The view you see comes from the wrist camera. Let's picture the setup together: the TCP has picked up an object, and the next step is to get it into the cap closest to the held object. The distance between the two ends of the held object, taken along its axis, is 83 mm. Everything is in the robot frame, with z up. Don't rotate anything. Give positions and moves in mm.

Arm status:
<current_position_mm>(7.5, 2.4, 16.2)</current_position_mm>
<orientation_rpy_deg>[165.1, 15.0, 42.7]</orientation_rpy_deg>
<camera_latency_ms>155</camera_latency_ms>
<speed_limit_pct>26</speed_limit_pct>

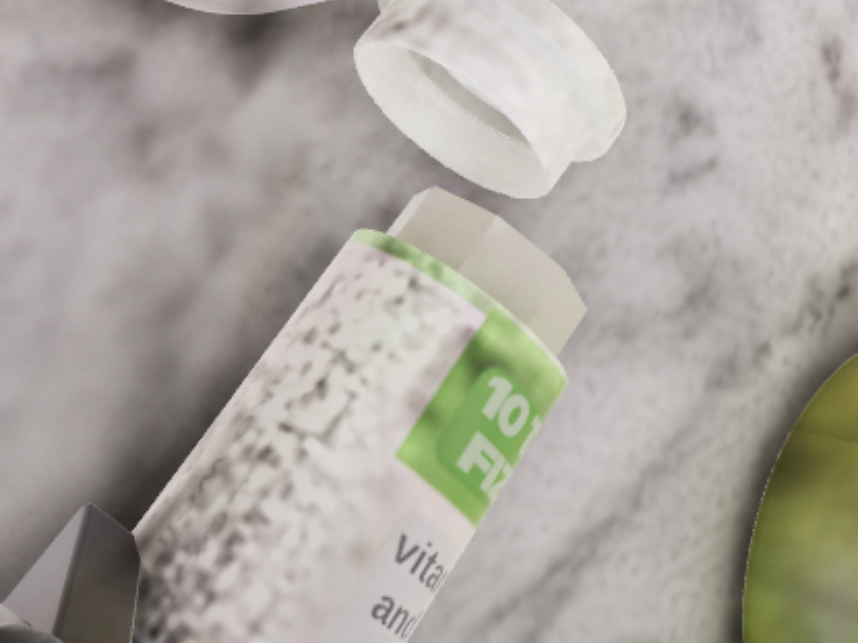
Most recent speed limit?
26%

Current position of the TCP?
(7.5, 2.4, 16.2)
